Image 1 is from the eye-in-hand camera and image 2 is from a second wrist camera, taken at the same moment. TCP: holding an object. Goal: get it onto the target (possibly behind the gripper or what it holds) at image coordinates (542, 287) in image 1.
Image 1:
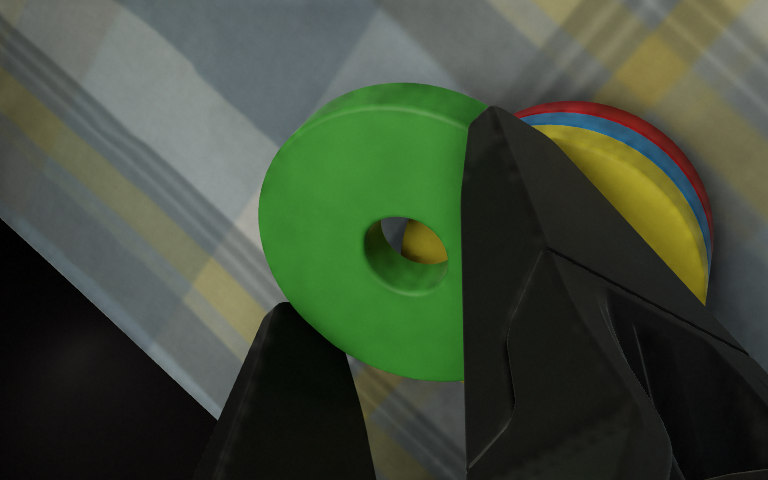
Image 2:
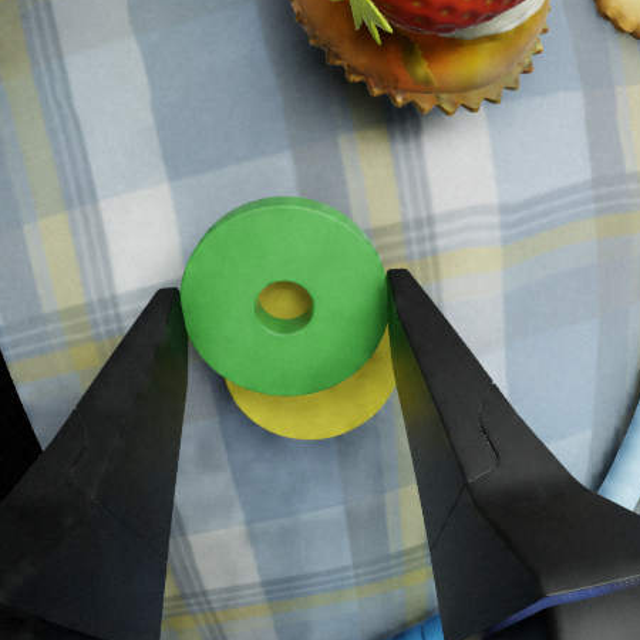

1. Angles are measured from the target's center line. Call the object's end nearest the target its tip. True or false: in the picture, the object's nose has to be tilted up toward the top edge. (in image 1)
False
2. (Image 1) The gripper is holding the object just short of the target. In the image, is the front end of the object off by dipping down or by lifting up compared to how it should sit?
up
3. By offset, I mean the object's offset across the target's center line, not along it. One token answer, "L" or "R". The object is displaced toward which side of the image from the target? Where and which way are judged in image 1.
L
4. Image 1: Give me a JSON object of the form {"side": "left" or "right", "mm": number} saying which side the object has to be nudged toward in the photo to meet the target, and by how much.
{"side": "right", "mm": 16.8}
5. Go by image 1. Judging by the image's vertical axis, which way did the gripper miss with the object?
Up
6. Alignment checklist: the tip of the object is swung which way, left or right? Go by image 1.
left
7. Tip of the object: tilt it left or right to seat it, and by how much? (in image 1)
Right by 2°
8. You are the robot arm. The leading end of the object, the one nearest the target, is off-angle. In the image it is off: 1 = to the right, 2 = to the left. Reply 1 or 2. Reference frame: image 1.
2
